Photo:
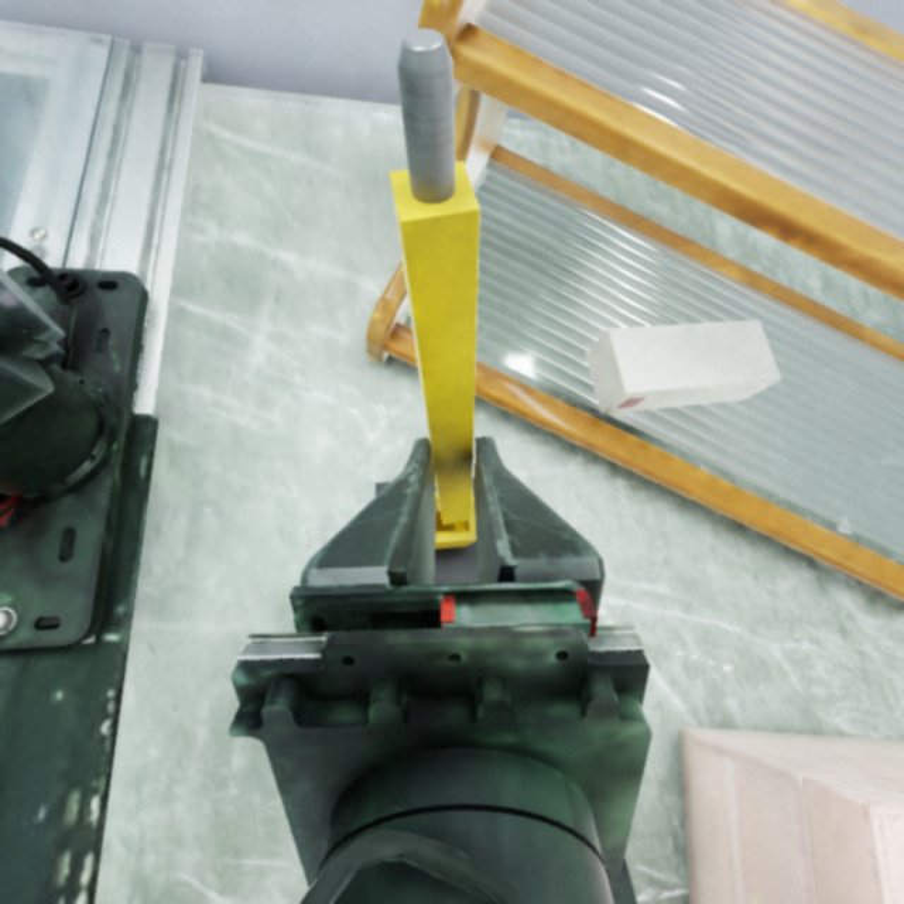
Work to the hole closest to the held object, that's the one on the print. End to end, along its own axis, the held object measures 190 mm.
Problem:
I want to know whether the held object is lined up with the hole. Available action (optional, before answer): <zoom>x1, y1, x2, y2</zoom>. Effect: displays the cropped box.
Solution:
<zoom>370, 420, 520, 570</zoom>
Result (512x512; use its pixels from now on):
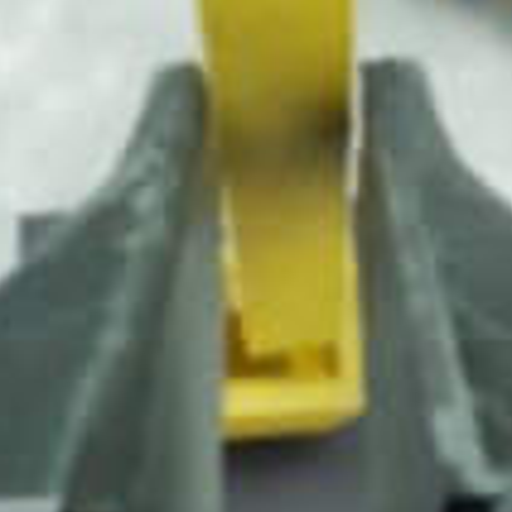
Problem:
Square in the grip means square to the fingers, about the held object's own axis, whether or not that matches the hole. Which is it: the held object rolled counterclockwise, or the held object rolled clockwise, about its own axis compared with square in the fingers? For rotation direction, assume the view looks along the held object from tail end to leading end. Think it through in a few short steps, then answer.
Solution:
Across its leading end, its midline runs from (244, 318) to (332, 300)
Square in the fingers, that would run from (243, 310) to (333, 308)
So it's rolled about 10° counterclockwise
Answer: Counterclockwise
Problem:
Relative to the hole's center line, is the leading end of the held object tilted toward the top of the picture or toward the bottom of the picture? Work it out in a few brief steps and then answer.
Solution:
Leading end at (288, 309)
50 mm back along its center line: (278, 164)
If it were straight, that would be at (363, 231)
The difference has a component of 66.5 px toward the top of the picture
At about 8.31 px/mm, that's 66.5 / 8.31 = 8.0 mm
Its tail end leans asin(8.0 / 50) = 9° that way, so its leading end points toward the bottom of the picture
Answer: Down
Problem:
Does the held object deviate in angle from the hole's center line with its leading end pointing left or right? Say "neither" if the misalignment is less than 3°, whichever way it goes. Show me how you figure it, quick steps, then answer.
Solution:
Leading end at (288, 309)
50 mm back along its center line: (278, 164)
If it were straight, that would be at (363, 231)
The difference has a component of 81.9 px left
At about 8.5 px/mm, that's 81.9 / 8.5 = 9.6 mm
Its tail end leans asin(9.6 / 50) = 11° that way, so its leading end points right
Answer: Right
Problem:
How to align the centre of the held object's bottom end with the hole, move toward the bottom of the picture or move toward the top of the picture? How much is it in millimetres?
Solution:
Down, 1.7 mm
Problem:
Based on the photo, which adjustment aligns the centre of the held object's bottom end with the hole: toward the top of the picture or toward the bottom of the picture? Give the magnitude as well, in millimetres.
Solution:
Down, 1.7 mm
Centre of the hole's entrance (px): (274, 325)
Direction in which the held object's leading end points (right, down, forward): [0.03, 0.45, 0.89]
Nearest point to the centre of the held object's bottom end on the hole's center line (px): (278, 320)
